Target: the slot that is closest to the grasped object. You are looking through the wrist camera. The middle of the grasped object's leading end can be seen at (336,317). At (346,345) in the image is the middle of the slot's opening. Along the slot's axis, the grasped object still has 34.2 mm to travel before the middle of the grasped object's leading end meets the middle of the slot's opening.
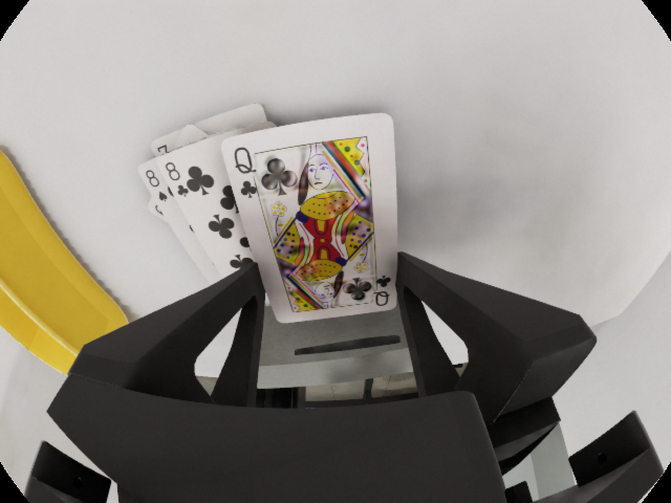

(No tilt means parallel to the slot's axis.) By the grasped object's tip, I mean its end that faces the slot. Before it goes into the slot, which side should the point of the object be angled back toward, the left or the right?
It should be angled back toward the right.
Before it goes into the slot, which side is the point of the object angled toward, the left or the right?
It's angled toward the left.
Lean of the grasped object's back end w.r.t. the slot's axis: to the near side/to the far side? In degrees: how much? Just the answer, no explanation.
9° to the far side
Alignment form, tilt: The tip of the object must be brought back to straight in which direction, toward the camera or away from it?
The tip must be brought back 9° away from the camera.
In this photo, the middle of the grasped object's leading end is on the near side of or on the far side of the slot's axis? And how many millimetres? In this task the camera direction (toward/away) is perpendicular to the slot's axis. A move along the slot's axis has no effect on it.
2.1 mm to the near side
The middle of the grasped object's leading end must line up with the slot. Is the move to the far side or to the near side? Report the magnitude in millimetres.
2.1 mm to the far side
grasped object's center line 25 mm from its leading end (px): (328,275)
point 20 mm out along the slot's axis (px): (341,328)
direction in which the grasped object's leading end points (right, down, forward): [0.13, 0.82, 0.56]
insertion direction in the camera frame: [0.16, 0.71, 0.68]
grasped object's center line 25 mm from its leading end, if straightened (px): (326,282)
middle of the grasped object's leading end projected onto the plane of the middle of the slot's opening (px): (346,348)
